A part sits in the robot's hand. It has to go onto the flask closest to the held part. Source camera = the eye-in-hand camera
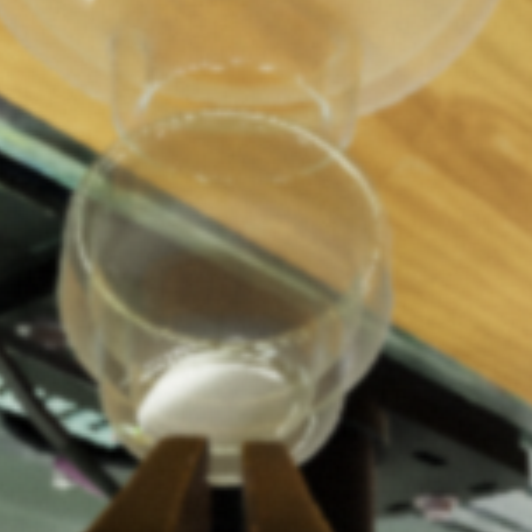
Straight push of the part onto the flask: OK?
Not yet. Tilt the part's tail end 22 deg away from the camera, pivoting on its leading end. Then guide it straight on.
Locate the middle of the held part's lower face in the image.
x=229, y=239
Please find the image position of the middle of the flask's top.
x=234, y=130
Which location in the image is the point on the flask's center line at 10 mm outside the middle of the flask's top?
x=231, y=199
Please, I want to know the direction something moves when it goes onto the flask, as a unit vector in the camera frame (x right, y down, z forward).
[0.01, -0.91, 0.41]
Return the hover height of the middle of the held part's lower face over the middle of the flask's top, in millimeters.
15.1 mm
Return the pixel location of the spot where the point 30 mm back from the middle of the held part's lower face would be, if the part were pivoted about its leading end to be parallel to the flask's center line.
x=220, y=475
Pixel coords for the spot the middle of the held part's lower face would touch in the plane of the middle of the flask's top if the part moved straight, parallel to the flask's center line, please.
x=233, y=133
